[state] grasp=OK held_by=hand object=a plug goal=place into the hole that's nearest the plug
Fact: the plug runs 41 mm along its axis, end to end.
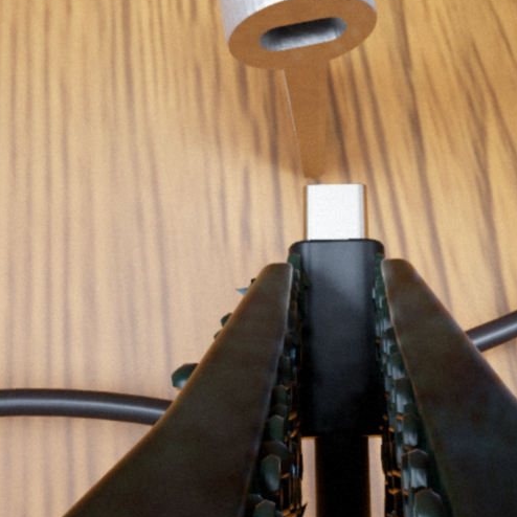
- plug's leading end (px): (334, 186)
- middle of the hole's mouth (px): (303, 34)
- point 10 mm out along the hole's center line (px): (317, 97)
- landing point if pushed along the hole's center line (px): (301, 34)
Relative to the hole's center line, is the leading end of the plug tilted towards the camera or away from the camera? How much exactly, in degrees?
away, 1 degree
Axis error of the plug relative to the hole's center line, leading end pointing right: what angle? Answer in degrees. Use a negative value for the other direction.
11
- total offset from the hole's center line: 0.3 mm
